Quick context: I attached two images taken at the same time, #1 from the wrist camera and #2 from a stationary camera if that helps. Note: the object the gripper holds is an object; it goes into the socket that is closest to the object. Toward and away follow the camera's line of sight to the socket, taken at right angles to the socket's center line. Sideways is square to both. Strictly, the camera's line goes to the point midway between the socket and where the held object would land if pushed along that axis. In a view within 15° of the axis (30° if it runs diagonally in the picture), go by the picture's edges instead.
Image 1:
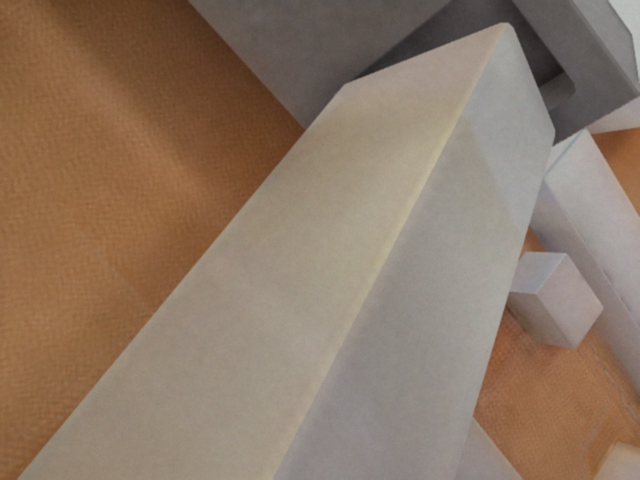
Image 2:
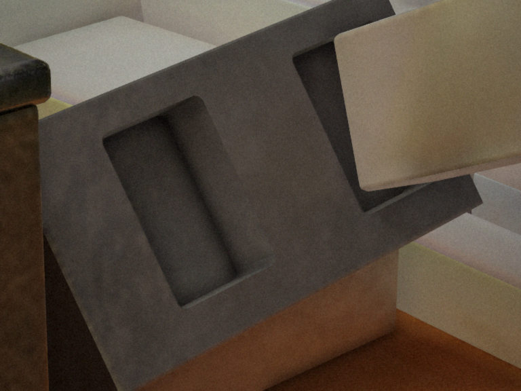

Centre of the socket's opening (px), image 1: (447, 94)
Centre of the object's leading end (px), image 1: (445, 107)
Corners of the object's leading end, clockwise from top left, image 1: (342, 83), (511, 16), (558, 133), (393, 179)
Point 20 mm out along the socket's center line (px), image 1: (433, 131)
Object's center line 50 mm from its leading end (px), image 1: (377, 229)
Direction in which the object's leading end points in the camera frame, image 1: [0.38, -0.59, 0.71]
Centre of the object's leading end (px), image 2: (384, 109)
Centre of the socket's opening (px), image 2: (370, 116)
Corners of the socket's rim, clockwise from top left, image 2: (289, 54), (374, 18), (447, 174), (364, 217)
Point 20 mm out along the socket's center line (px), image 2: (413, 96)
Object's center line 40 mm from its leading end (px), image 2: (478, 83)
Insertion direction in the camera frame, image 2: [-0.55, 0.24, 0.80]
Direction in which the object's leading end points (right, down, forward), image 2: [-0.57, 0.13, 0.81]
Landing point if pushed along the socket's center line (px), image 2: (372, 115)
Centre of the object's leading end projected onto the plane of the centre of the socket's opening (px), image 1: (449, 97)

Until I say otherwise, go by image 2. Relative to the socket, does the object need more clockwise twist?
No.

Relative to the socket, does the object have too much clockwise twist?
Yes.

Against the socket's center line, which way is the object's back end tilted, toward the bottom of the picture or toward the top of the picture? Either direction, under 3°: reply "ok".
Down

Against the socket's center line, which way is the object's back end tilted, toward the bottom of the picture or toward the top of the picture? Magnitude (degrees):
Down, 6°

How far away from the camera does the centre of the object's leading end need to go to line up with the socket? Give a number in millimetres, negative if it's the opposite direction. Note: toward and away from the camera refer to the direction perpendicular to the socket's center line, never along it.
-1

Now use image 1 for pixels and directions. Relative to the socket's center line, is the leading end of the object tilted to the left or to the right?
Right

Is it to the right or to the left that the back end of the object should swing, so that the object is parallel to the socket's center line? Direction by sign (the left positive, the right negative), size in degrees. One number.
-4
